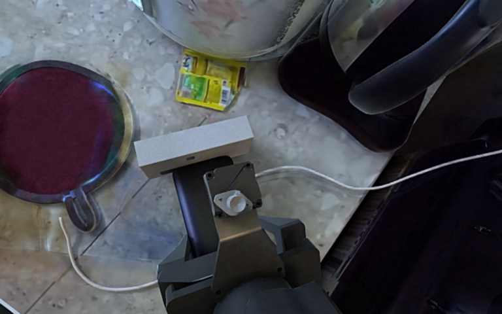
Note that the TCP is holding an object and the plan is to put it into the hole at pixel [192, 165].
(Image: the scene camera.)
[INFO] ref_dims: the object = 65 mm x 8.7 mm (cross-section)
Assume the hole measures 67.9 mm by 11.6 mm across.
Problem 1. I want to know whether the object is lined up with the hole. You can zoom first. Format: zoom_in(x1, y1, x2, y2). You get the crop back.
zoom_in(110, 80, 260, 230)
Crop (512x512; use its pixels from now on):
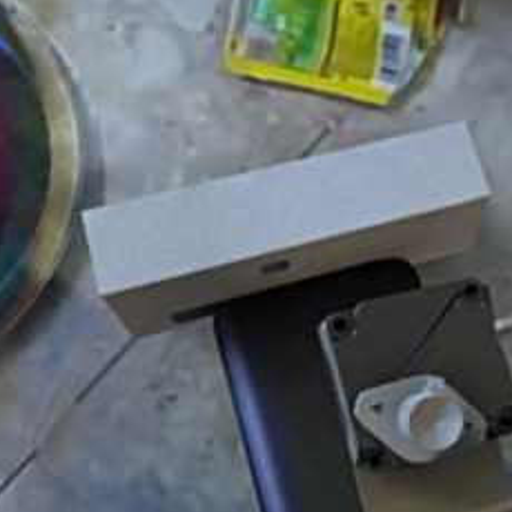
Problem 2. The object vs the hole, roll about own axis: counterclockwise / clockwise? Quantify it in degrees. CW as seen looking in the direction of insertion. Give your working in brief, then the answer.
Across its leading end, its midline runs from [219, 303] to [399, 256]
Matched to the hole, that would run from [219, 304] to [399, 256]
So it's rolled about 1° clockwise
Final answer: Clockwise, 1°
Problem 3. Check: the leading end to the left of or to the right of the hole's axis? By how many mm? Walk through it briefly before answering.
Leading end at [311, 279], hole at [280, 291]
Gap along the axis ≈ 0.1 mm
Pushed straight in, it lands at [311, 279]
Its miss has a component of 33.6 px right
Scale that way ≈ 3.24 px/mm
Offset = 33.6 / 3.24 = 10.4 mm
Final answer: Right, 10.4 mm
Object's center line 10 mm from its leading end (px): [320, 308]
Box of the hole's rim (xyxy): [167, 257, 384, 325]
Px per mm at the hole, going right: 3.2
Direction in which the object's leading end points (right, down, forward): [-0.32, -0.90, 0.30]
